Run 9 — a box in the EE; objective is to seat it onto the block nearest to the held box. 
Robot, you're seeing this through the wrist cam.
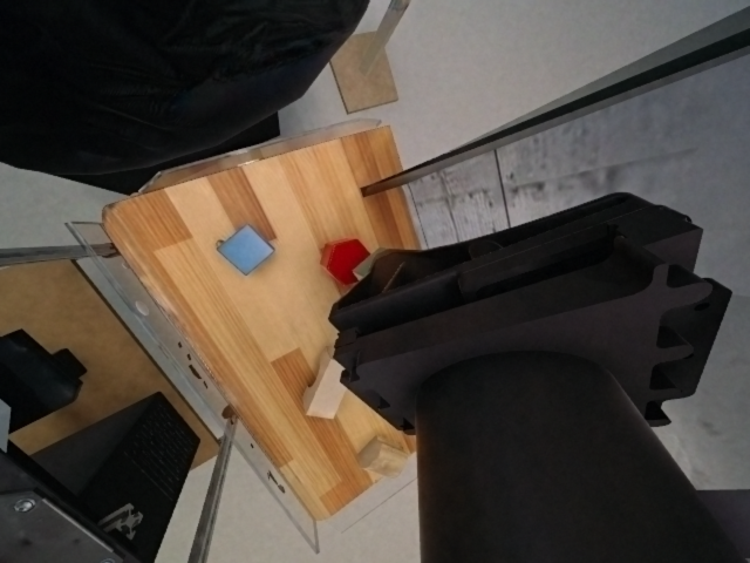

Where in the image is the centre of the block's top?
(350, 262)

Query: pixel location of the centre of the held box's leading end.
(375, 272)

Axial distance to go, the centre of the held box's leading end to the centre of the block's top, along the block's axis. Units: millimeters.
Can't tell exactly at this size: about 31 to 53 mm. A closer look would help.

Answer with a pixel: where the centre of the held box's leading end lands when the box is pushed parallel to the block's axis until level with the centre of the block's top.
(361, 267)

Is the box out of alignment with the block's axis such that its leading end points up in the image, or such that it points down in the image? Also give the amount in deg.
Can't tell exactly from this view: probably between 7° up and 22° down. I'd look again from closer, or from another side.

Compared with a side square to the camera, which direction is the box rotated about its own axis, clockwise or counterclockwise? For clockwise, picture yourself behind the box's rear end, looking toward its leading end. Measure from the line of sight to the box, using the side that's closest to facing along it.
clockwise

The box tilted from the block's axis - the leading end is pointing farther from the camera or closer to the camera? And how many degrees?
Can't tell exactly from this view: somewhere between 30° closer and 2° closer. I'd look again from closer, or from another side.

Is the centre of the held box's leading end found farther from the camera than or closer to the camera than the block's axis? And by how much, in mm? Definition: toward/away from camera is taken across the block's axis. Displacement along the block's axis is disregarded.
10.7 mm farther
